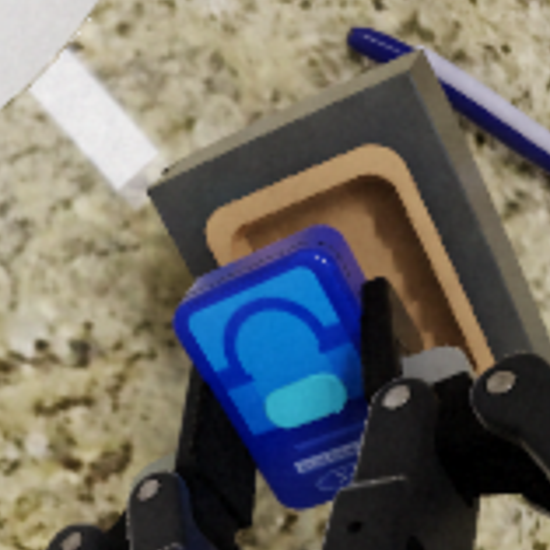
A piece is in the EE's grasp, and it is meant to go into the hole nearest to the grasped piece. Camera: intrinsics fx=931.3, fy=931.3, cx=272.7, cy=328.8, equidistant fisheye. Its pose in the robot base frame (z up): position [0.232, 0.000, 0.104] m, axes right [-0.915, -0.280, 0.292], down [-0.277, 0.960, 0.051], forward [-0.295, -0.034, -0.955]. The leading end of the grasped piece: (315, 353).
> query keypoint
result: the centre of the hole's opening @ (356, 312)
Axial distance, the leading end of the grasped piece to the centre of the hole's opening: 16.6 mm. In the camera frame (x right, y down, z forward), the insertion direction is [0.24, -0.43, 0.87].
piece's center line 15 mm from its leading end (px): (305, 385)
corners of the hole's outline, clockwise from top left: (220, 234), (384, 164), (488, 390), (331, 440)
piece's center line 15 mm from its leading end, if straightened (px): (301, 386)
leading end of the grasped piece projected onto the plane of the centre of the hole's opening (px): (329, 322)
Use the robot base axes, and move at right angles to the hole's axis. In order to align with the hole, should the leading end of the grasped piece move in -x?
yes
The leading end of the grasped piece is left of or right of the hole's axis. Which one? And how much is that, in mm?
left, 5.1 mm
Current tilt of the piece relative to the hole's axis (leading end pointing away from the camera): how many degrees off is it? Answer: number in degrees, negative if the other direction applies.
1.7
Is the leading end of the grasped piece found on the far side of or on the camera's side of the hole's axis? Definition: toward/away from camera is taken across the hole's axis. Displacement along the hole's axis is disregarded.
far side
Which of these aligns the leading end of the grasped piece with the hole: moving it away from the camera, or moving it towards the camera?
towards
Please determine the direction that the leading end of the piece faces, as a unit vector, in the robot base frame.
[-0.32, -0.49, -0.81]
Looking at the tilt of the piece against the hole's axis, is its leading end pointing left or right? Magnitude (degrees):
left, 2.6°
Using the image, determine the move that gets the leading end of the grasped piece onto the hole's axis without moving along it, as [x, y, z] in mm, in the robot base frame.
[-4.2, -3.9, 4.5]
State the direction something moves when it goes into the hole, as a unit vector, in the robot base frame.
[-0.36, -0.51, -0.78]
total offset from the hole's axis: 7.3 mm
